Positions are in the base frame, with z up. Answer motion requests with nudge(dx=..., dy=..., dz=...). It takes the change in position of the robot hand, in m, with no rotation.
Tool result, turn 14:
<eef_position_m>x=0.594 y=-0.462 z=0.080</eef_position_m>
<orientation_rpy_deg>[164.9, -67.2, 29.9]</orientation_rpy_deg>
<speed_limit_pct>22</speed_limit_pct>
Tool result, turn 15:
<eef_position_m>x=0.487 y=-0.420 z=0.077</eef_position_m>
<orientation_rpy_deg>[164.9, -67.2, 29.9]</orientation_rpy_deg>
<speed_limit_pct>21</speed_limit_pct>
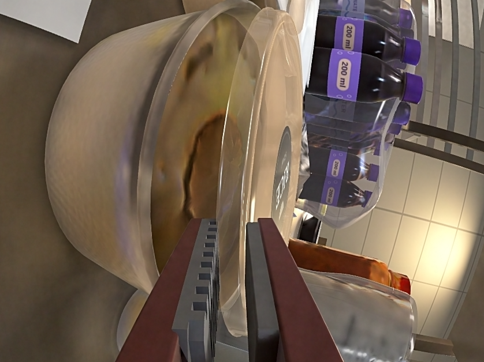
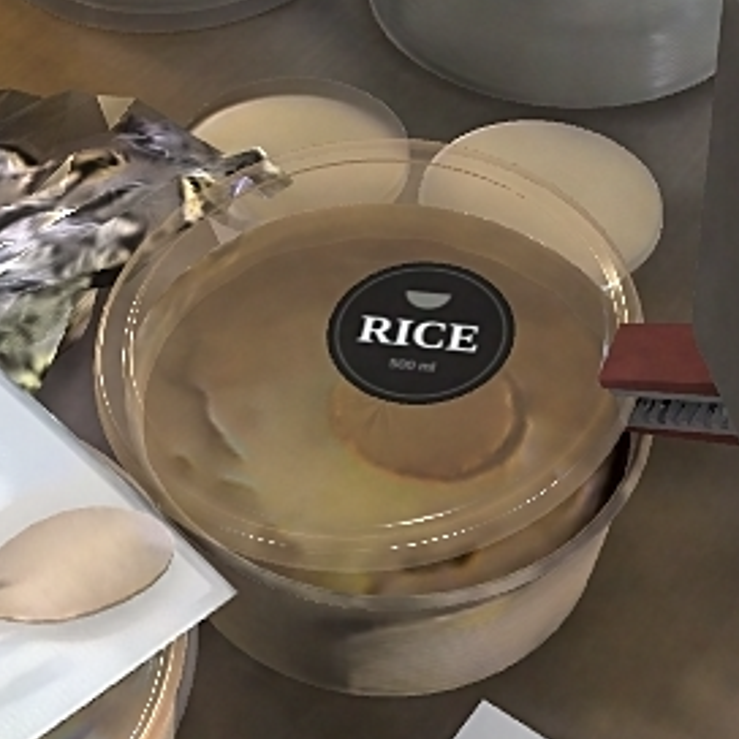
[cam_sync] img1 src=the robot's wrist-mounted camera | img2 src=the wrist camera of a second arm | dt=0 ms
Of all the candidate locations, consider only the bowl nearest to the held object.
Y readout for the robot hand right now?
-0.420

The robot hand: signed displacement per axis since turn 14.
x=-0.107 y=0.042 z=-0.003

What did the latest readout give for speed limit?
21%

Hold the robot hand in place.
nudge(dx=0.000, dy=0.000, dz=0.000)
